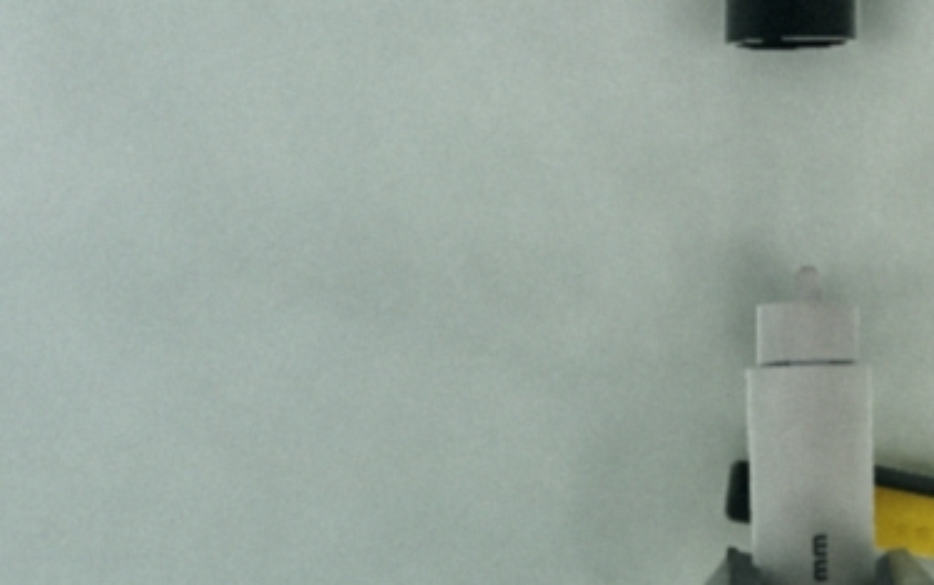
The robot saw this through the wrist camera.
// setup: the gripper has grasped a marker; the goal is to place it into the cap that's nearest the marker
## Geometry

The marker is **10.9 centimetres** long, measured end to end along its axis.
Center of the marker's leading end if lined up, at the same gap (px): (795, 263)
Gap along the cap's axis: 27 mm
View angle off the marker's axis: 82.3°
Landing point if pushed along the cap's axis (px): (803, 42)
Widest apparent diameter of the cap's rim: 114 px
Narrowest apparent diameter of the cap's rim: 10 px
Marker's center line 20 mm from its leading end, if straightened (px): (810, 417)
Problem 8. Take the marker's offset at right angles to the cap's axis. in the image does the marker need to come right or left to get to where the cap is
left
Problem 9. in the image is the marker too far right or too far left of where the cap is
too far right
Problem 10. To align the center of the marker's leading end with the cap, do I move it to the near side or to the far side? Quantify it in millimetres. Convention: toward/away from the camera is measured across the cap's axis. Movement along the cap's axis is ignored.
Can't tell exactly from this view: somewhere between 8 mm to the near side and 7 mm to the far side. I'd look again from closer, or from another side.
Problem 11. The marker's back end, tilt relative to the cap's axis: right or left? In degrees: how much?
Right, 0.7°
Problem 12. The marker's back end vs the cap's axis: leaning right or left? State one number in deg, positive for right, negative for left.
0.7
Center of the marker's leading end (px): (807, 264)
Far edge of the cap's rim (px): (791, 48)
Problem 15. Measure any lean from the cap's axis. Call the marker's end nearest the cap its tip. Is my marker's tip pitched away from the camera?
Yes.
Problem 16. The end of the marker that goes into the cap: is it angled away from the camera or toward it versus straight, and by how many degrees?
Away from the camera, 14.0°
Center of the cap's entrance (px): (791, 44)
